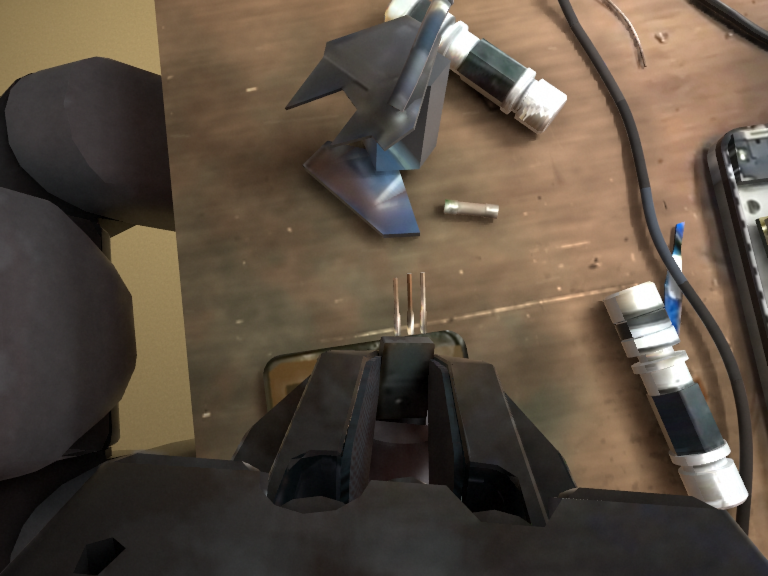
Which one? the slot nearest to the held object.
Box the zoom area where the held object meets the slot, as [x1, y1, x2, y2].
[290, 280, 520, 510]
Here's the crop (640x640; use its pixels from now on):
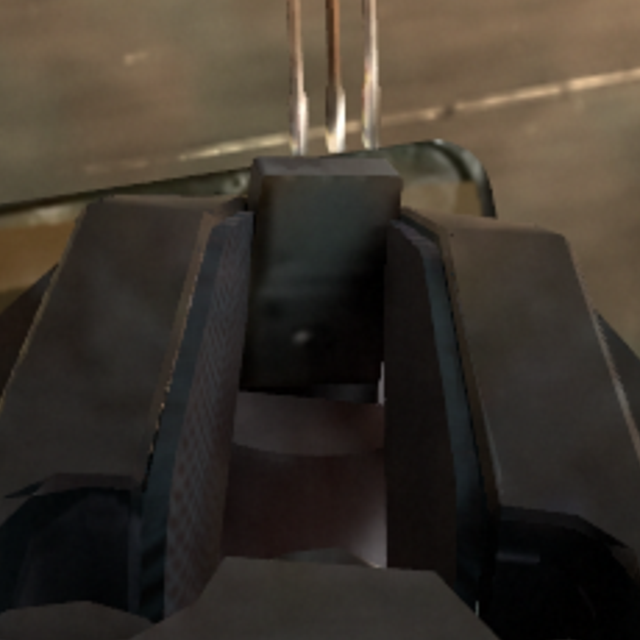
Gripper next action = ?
Twist the held object 15° clockwise, as seen from its tail end. Then slide it straight in.
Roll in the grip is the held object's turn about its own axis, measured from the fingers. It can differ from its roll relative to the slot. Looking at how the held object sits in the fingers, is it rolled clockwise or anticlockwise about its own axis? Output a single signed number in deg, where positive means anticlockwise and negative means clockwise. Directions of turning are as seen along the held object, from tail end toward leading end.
13
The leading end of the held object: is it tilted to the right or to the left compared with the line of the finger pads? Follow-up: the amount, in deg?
Left, 1°
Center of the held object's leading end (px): (301, 372)
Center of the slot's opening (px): (298, 381)
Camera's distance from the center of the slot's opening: 11.2 cm
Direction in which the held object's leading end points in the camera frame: [-0.07, 0.98, 0.20]
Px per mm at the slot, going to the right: 12.7
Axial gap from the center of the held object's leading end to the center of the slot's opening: 0.7 mm
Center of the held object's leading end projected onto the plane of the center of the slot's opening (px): (301, 381)
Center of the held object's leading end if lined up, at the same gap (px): (298, 373)
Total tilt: 0°
